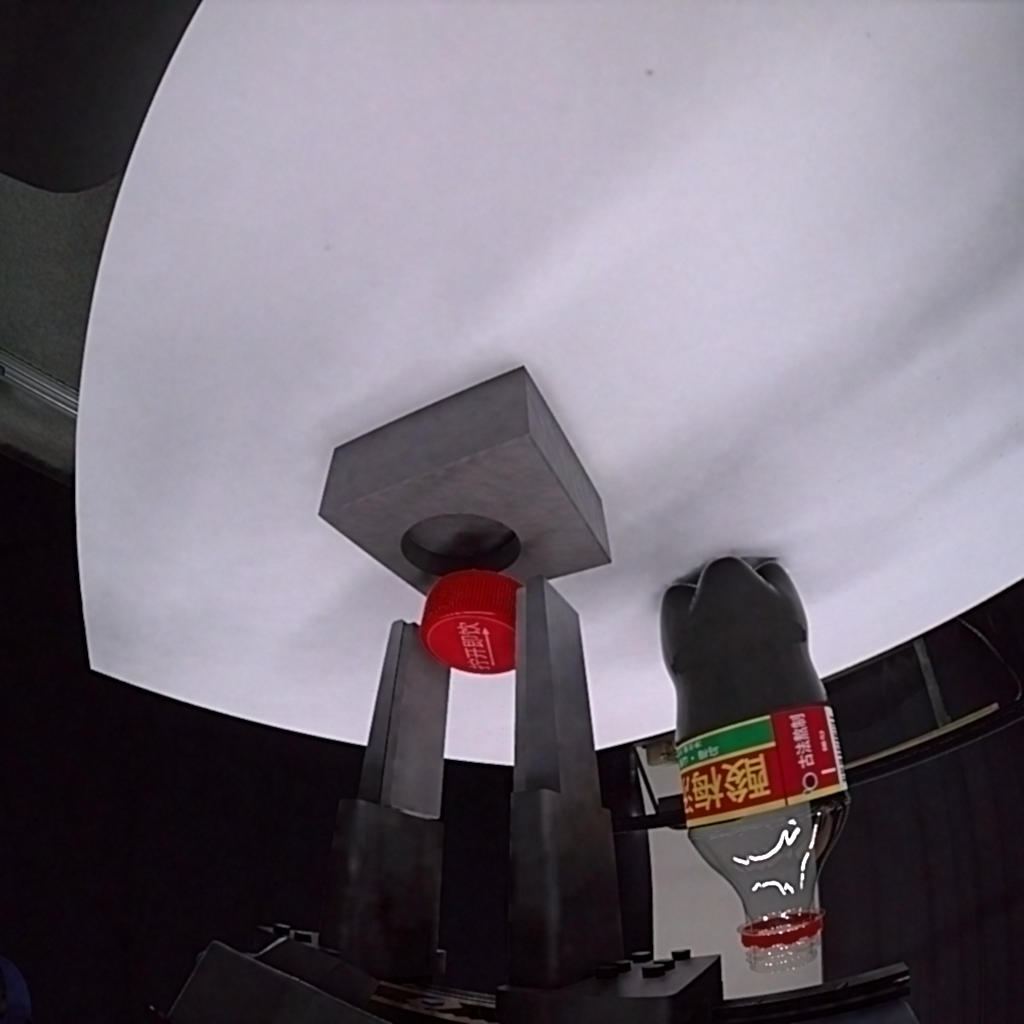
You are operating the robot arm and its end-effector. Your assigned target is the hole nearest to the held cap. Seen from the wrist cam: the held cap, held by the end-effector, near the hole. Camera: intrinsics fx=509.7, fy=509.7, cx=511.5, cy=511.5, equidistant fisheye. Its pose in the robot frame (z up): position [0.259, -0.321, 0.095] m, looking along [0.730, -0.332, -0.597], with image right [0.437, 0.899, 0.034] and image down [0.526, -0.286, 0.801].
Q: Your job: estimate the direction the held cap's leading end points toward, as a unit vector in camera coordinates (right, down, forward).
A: [0.08, -0.64, 0.76]
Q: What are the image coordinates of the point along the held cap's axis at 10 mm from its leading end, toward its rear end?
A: (478, 638)
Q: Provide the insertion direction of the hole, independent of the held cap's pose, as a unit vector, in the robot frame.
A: [0.00, 0.00, -1.00]
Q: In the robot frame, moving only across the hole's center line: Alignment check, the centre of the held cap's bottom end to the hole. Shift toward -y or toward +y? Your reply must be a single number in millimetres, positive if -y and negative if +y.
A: 1.1
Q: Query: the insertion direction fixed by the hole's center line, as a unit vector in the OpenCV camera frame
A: [-0.03, -0.80, 0.60]
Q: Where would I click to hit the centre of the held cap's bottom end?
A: (482, 607)
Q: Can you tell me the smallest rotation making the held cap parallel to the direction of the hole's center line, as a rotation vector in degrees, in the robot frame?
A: [0, 15, 0]
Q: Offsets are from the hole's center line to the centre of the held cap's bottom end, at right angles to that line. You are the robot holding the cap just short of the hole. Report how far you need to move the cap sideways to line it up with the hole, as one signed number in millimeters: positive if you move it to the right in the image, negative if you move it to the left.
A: -5.9 mm
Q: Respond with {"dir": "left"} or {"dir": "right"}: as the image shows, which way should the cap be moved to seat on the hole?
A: {"dir": "left"}
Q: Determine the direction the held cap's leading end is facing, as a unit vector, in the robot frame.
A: [0.26, 0.00, -0.97]
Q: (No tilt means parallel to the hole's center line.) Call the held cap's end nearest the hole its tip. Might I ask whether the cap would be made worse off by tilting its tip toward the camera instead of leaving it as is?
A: No
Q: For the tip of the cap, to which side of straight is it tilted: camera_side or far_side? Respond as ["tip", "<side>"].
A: ["tip", "far_side"]
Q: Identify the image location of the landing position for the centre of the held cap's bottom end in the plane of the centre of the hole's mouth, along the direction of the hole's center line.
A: (482, 565)
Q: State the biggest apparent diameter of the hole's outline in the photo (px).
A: 121 px
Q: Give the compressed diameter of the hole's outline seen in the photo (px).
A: 65 px
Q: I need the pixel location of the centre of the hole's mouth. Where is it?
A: (460, 549)
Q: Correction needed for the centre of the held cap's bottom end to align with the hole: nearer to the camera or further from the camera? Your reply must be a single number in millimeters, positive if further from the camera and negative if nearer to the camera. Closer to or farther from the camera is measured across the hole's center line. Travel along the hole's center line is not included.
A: -8.0
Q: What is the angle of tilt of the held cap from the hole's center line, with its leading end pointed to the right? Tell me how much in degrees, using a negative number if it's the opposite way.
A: 7.5
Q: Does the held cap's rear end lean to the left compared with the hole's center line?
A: Yes
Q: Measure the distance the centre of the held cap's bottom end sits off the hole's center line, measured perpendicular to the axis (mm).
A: 10.0 mm
